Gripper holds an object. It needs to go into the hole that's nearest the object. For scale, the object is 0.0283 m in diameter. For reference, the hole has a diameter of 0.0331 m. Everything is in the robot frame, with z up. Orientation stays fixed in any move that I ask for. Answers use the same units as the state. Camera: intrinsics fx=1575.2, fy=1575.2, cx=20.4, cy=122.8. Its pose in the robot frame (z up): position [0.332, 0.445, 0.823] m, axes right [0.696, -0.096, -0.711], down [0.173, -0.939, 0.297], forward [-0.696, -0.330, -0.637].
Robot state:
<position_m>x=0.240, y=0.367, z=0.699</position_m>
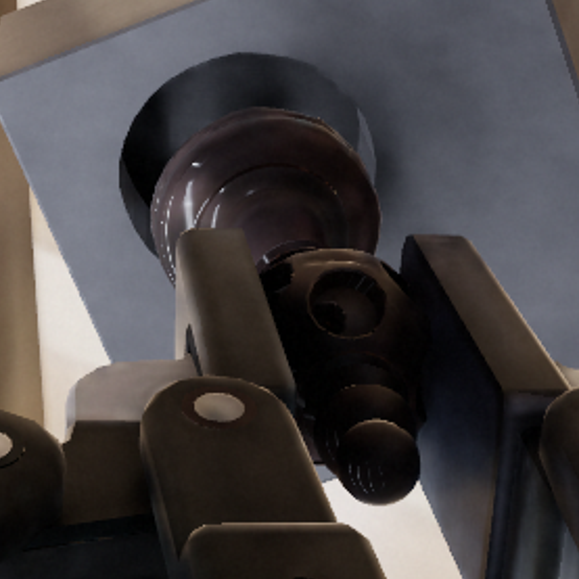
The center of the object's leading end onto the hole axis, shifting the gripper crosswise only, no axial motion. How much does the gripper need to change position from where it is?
x=-0.001, y=0.003, z=0.001
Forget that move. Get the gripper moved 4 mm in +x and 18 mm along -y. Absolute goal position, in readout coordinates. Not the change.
x=0.244, y=0.349, z=0.699
